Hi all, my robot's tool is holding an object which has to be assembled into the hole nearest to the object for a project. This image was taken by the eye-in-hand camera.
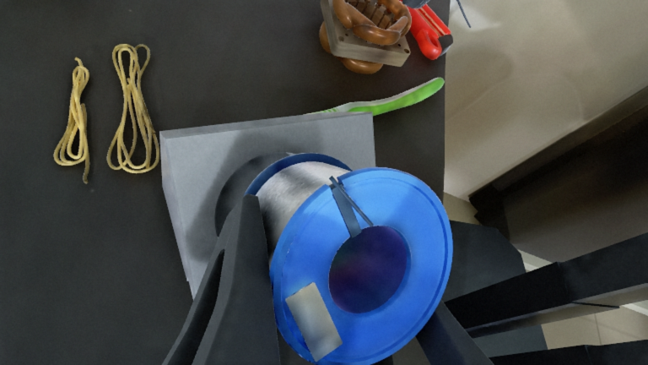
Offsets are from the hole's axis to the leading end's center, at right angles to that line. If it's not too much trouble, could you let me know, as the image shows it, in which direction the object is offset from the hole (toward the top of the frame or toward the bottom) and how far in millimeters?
Toward the top of the frame, 3.0 mm
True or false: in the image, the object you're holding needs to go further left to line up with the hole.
True
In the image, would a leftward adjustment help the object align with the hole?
Yes
